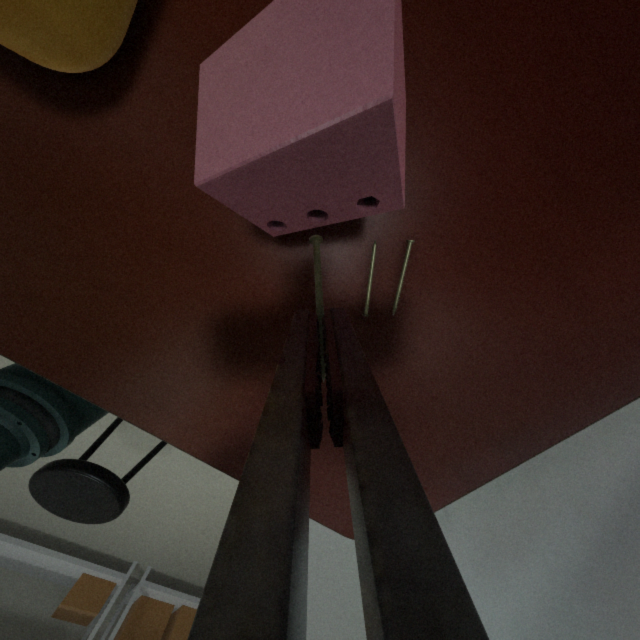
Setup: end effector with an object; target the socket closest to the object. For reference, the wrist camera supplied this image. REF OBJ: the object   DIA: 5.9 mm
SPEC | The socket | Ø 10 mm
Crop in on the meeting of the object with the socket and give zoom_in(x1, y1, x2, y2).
zoom_in(250, 140, 400, 290)
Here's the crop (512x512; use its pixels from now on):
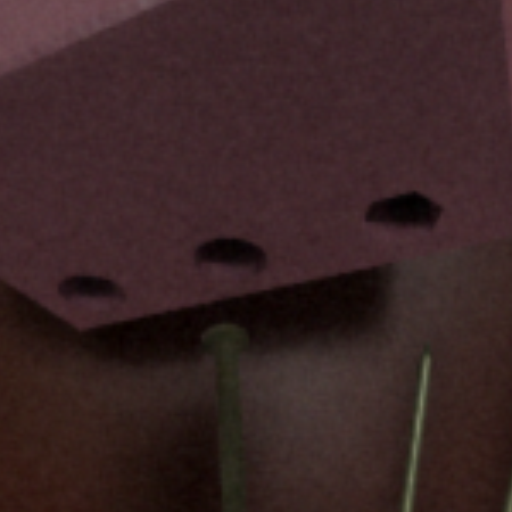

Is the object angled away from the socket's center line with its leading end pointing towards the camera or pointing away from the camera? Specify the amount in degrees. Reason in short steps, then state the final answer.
If it were straight, the object would be seen about 66° from end-on
It's seen about 56° from end-on
Its back end leans 66 - 56 = 10° towards the camera, so its leading end points away from the camera
So: 10° away

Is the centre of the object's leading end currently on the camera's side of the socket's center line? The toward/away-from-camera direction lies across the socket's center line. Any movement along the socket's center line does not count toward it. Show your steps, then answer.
Leading end at [225, 337], socket at [230, 260]
Gap along the axis ≈ 12.3 mm
Pushed straight in, it lands at [228, 243]
Its miss has a component of 17.3 px towards the camera
Scale that way ≈ 4.33 px/mm
Offset = 17.3 / 4.33 = 4.0 mm
So: yes
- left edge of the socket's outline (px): [191, 258]
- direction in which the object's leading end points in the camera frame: [-0.05, -0.98, 0.20]
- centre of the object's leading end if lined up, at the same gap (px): [227, 351]
